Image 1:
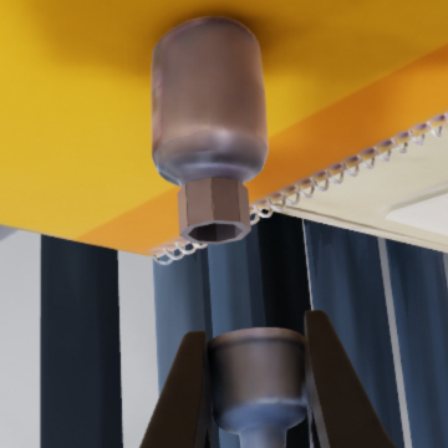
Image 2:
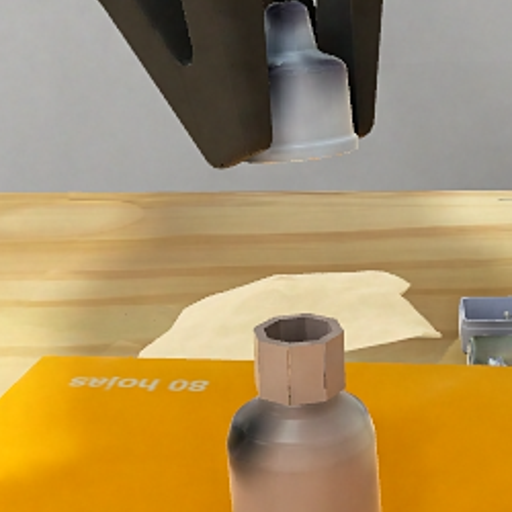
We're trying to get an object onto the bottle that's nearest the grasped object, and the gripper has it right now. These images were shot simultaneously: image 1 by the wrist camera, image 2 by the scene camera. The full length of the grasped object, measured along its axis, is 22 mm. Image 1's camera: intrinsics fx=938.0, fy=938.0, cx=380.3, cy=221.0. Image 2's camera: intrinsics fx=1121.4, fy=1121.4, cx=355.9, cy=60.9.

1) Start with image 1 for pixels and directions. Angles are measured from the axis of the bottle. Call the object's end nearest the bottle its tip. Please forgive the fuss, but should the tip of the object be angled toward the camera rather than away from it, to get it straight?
Yes
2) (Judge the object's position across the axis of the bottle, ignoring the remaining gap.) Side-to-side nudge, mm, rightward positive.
-5 mm
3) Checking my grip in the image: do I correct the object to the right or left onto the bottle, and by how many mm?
Left, 5 mm
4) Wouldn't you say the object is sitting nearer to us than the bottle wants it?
Yes
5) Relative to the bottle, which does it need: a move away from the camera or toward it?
away
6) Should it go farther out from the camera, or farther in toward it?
Farther out from the camera, 7 mm.
